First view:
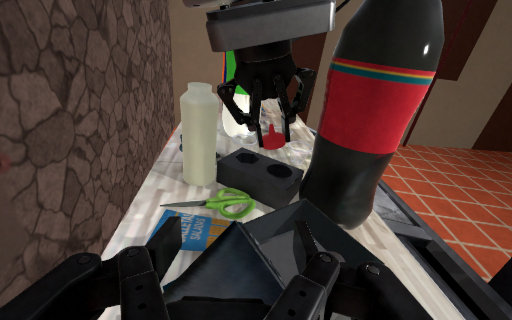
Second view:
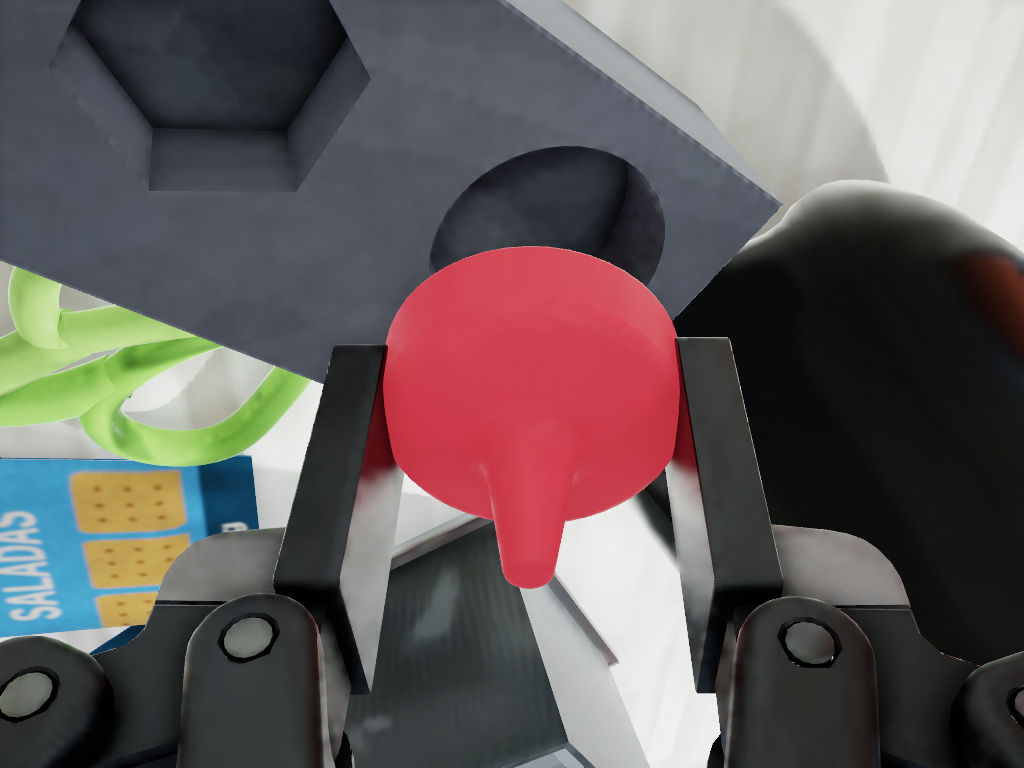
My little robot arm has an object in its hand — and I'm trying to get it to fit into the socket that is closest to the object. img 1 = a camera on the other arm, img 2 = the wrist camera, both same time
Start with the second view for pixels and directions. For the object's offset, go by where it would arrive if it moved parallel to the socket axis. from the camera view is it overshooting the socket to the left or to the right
to the left
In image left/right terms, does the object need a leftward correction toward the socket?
No
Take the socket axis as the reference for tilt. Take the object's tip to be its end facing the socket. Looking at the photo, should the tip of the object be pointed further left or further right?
It should be pointed further left.
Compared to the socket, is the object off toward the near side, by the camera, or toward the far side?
Toward the near side, 17 mm.
